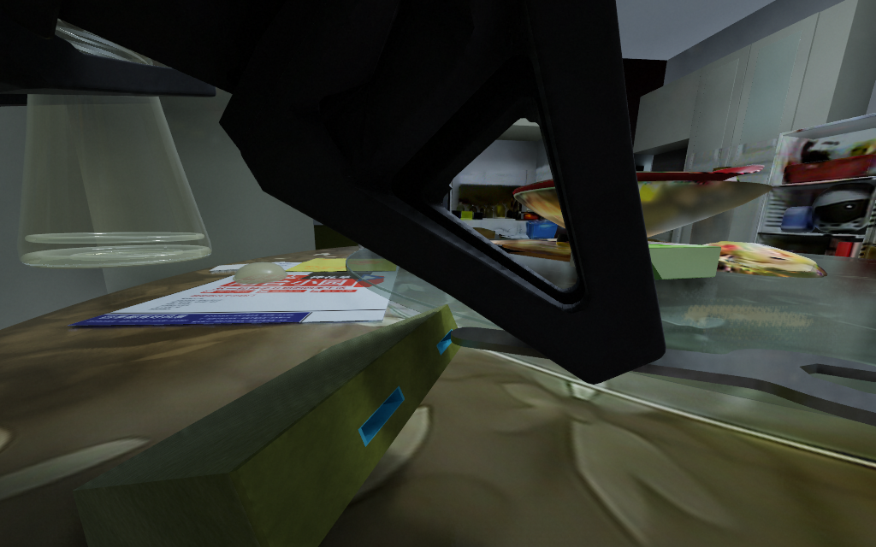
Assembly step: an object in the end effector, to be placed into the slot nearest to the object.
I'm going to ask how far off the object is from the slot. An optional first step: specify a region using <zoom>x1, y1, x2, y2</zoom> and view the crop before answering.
<zoom>360, 230, 560, 430</zoom>
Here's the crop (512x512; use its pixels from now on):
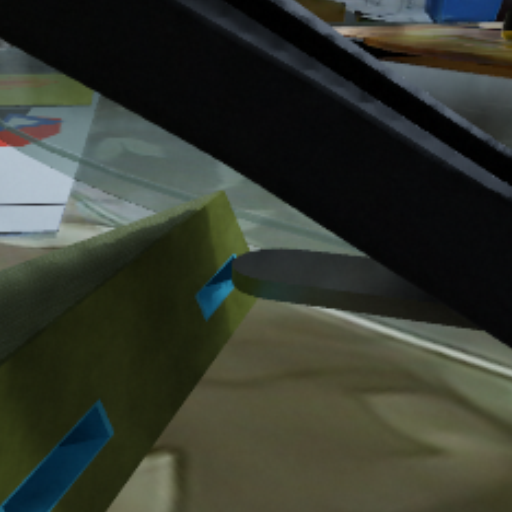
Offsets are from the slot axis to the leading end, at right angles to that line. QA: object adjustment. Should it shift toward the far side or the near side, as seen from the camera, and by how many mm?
Far side, 6.8 mm
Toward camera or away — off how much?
6.8 mm toward the camera.
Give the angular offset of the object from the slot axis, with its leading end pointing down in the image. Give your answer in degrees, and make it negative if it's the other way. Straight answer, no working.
-22
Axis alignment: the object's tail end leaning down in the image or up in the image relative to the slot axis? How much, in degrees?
down, 22°
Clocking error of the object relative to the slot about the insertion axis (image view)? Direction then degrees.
CW 4 deg
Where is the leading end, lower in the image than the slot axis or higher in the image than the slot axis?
higher
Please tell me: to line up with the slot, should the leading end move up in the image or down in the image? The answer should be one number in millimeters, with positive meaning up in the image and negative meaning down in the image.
-1.4
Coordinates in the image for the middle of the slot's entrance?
(221,284)
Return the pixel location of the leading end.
(235,266)
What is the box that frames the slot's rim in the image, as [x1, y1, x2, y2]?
[197, 255, 241, 317]
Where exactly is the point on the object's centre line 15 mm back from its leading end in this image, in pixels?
(386,285)
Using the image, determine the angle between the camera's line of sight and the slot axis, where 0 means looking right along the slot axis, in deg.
63°
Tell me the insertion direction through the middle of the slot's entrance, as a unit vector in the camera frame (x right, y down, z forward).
[-0.84, 0.36, 0.40]
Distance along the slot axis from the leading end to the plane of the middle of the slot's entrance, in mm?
5.6 mm
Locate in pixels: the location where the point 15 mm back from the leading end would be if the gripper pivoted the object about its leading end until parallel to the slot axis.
(374,223)
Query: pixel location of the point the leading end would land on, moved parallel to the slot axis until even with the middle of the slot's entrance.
(189,280)
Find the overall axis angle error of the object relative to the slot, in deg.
23°
